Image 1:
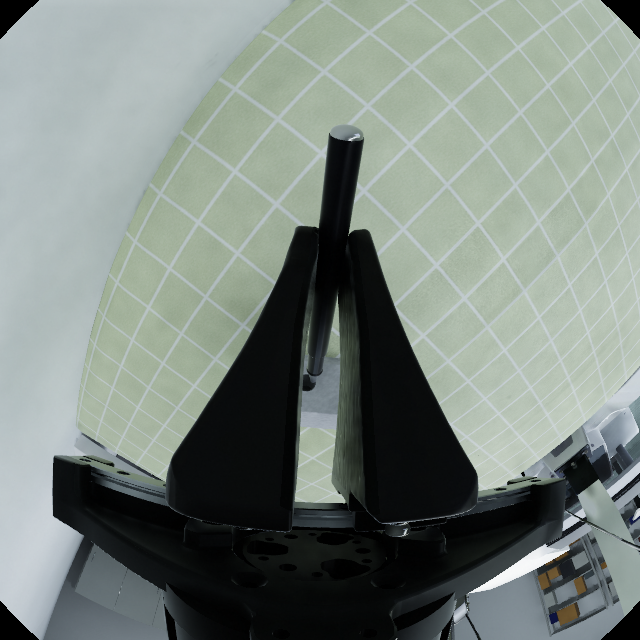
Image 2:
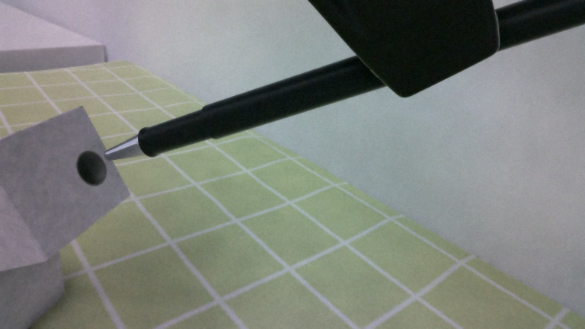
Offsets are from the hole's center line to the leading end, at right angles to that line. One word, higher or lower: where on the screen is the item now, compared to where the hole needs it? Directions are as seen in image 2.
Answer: higher

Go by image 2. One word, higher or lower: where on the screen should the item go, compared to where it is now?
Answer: lower

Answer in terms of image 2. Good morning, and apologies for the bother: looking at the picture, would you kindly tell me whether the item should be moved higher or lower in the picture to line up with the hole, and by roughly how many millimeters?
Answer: Lower, by 2 mm

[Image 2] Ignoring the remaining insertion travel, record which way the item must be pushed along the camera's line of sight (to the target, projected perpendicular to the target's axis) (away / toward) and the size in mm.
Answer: Away, 4 mm

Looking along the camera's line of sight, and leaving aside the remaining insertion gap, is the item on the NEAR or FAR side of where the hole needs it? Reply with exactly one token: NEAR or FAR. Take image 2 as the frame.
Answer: NEAR

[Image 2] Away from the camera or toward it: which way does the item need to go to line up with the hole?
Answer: away
